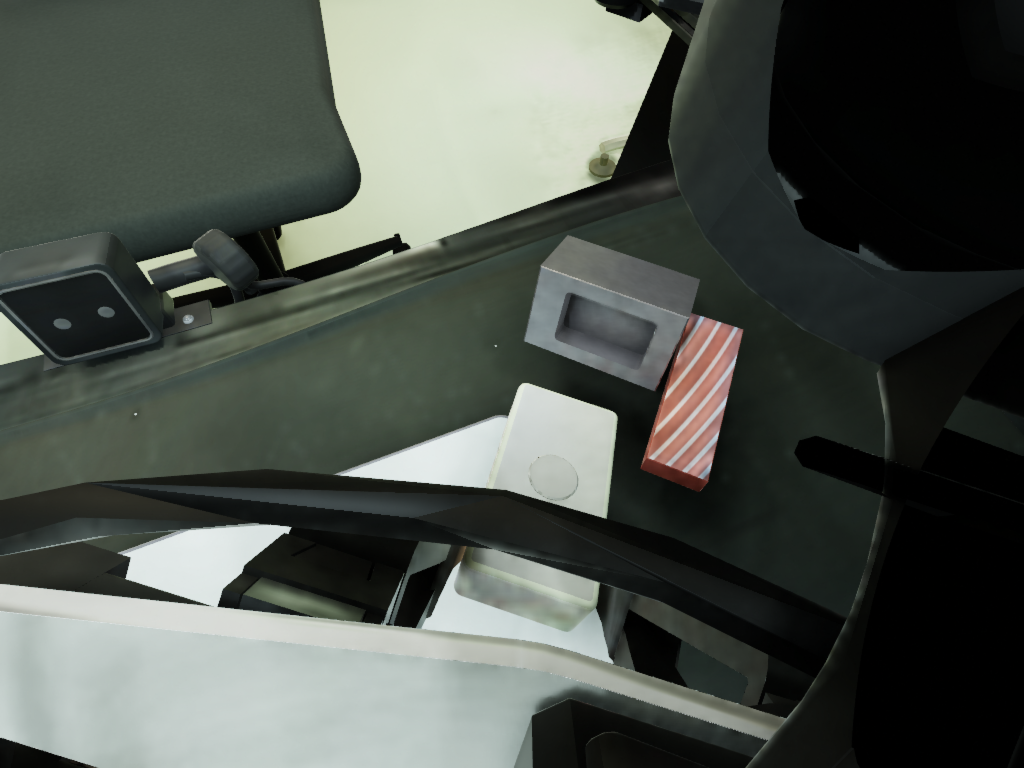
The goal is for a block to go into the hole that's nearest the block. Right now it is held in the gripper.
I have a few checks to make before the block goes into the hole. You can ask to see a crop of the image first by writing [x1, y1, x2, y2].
[260, 170, 680, 590]
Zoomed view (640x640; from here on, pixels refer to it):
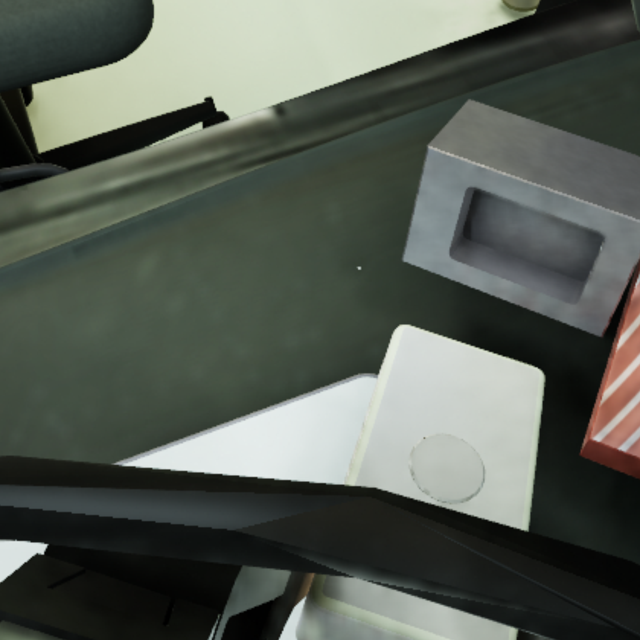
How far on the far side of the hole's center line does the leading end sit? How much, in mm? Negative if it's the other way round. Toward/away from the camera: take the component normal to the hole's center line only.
16.3
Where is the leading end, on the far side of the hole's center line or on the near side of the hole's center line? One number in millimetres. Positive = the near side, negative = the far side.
-16.3
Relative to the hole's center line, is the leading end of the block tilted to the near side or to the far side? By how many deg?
near side, 6°
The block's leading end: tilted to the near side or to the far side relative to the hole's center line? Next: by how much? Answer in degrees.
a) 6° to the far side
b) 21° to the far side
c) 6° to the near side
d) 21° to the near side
c
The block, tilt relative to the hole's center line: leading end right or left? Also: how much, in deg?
left, 10°
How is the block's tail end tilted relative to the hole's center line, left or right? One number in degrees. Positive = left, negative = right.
-10
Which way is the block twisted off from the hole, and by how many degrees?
Clockwise, 5°
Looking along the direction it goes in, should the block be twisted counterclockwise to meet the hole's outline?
Yes.
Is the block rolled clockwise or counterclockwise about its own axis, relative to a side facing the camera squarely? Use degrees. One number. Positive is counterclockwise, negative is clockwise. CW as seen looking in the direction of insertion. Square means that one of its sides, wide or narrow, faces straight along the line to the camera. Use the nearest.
-8
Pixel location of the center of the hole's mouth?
[523, 246]
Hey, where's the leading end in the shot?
[460, 371]
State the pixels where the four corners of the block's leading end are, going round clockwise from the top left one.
[402, 317], [546, 367], [514, 421], [381, 375]
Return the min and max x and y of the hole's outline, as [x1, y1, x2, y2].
[447, 184, 607, 306]
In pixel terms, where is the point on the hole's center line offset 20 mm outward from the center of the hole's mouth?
[502, 285]
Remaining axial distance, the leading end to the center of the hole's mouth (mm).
37.4 mm
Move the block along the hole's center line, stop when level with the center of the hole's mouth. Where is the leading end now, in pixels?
[501, 292]
